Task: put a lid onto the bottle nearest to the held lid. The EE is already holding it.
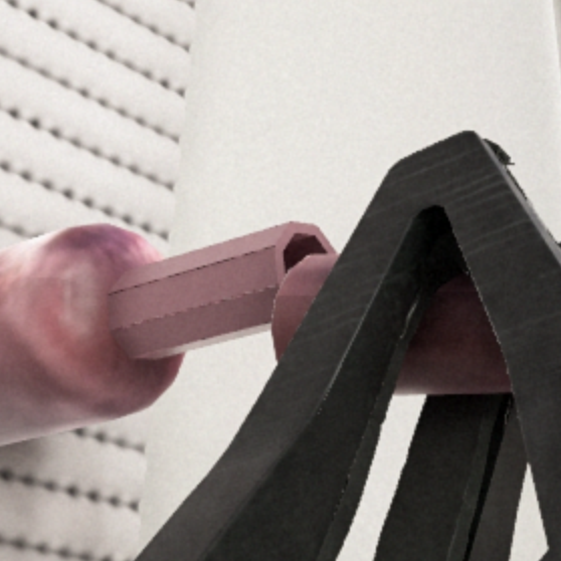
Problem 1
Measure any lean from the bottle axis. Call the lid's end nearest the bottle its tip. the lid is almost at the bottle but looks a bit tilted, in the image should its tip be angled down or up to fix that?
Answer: its tip should be angled down.

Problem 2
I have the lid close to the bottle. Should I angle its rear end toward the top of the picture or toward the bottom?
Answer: Top

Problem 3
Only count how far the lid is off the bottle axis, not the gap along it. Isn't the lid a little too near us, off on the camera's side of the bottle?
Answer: Yes

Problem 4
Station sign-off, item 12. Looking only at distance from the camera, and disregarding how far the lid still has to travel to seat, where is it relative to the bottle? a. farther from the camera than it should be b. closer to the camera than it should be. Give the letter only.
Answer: b

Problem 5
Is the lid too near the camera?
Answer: Yes

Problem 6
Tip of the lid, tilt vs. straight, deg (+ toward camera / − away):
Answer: -2°

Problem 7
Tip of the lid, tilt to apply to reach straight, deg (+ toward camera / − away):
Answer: 2°

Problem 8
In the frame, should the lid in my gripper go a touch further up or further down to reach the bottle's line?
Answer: up

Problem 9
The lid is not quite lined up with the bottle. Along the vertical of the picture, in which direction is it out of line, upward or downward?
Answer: Downward

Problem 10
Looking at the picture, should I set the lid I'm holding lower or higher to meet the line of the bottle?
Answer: higher
